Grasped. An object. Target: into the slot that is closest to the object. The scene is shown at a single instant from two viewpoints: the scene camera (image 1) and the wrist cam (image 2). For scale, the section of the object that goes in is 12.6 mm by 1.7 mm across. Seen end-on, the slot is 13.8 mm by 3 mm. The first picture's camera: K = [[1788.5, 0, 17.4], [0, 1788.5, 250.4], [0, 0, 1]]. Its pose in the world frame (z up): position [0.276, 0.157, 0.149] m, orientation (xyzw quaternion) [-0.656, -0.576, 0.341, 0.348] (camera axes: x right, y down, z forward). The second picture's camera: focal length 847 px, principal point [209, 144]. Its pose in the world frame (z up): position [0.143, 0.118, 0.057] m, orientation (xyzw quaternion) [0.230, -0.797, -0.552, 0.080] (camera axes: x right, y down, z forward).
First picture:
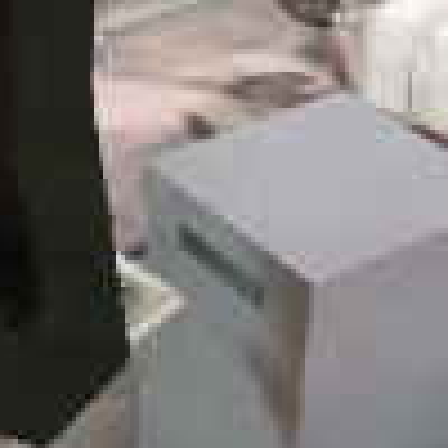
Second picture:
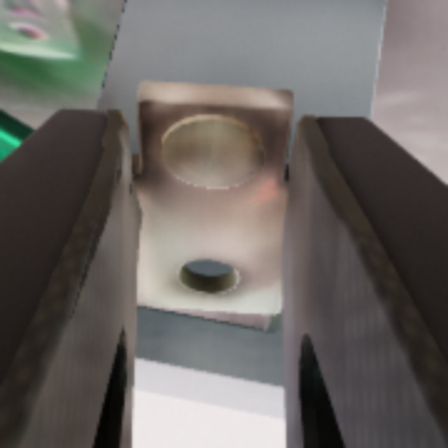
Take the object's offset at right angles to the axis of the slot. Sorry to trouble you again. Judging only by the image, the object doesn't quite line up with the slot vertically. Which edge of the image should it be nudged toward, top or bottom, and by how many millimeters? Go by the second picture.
Top, 2.0 mm
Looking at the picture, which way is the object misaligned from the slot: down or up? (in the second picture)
Down
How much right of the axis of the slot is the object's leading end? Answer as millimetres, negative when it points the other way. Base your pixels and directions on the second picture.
0.5
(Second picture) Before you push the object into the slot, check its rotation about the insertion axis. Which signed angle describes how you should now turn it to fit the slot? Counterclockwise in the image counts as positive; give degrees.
-7°
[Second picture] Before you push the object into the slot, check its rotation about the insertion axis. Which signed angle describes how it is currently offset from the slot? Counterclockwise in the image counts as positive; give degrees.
+7°
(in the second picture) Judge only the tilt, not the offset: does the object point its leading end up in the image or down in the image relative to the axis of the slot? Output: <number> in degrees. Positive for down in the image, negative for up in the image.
19
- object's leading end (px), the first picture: [147, 275]
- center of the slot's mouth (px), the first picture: [219, 265]
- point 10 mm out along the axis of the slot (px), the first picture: [148, 294]
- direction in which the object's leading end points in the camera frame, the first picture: [0.76, -0.59, 0.26]
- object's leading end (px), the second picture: [207, 302]
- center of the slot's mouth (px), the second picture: [202, 302]
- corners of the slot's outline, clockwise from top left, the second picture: [137, 274], [273, 301], [268, 330], [130, 304]
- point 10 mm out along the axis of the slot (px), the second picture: [201, 278]
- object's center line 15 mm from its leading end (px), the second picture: [211, 196]
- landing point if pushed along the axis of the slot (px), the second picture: [206, 323]
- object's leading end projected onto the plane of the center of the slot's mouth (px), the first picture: [215, 248]
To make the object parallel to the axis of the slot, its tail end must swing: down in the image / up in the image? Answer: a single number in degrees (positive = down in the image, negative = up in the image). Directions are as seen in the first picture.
-16
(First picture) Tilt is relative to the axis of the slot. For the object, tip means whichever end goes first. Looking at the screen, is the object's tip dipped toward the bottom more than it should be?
No
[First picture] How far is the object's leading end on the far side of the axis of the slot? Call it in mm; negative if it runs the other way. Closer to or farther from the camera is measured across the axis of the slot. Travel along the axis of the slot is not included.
-0.6
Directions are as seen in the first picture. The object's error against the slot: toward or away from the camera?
Toward
